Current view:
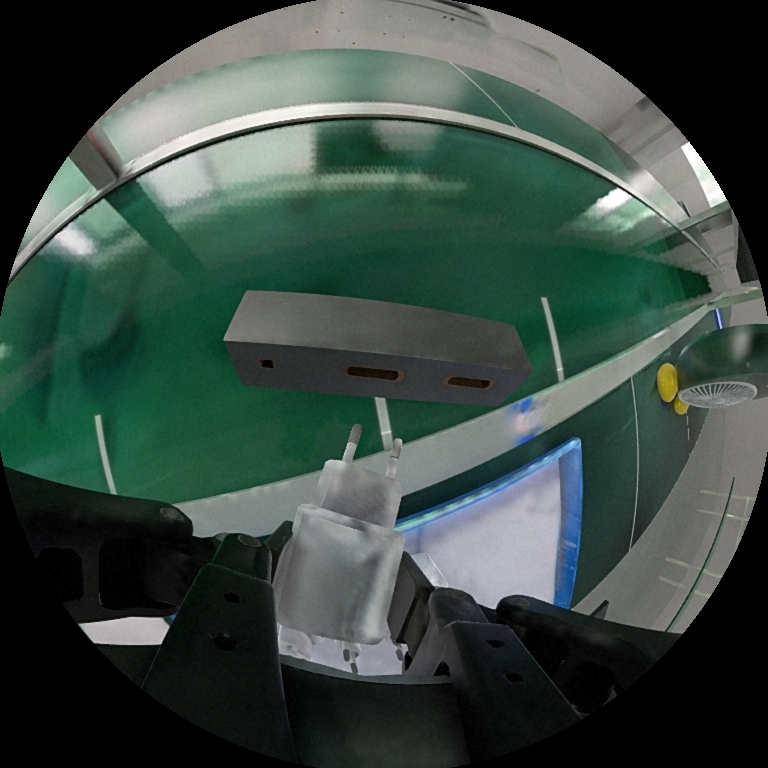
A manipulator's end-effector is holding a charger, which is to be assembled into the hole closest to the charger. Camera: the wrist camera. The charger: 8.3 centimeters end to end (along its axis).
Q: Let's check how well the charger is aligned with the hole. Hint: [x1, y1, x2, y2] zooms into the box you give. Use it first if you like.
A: [170, 220, 590, 640]
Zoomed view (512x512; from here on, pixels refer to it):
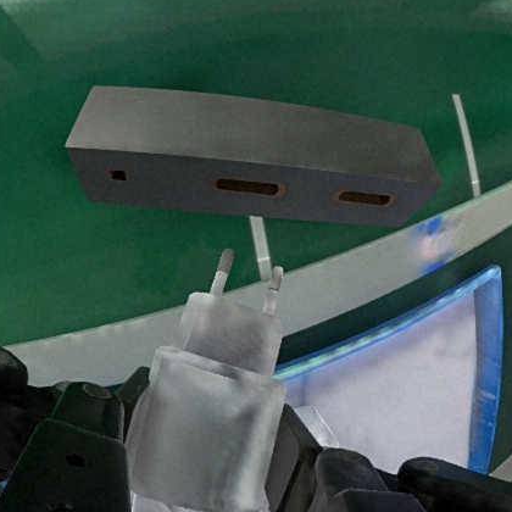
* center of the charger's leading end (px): [254, 258]
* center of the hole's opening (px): [247, 186]
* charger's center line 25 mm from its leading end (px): [235, 326]
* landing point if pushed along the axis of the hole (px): [253, 177]
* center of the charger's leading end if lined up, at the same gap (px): [247, 264]
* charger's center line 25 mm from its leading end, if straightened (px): [255, 329]
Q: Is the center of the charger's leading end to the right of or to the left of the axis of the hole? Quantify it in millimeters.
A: 2.6 mm right
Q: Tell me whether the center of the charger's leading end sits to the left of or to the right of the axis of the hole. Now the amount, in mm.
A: 2.6 mm right
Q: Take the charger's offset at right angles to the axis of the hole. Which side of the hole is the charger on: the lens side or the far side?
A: the lens side
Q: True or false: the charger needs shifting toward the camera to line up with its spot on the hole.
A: False
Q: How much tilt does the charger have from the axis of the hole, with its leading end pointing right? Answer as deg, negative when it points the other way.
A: +15
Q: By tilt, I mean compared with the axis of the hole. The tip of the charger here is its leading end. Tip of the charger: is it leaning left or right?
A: Right.
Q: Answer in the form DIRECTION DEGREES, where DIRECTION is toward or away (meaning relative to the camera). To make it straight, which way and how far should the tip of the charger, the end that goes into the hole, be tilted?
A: toward 2
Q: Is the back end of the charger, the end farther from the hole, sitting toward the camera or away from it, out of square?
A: Toward the camera
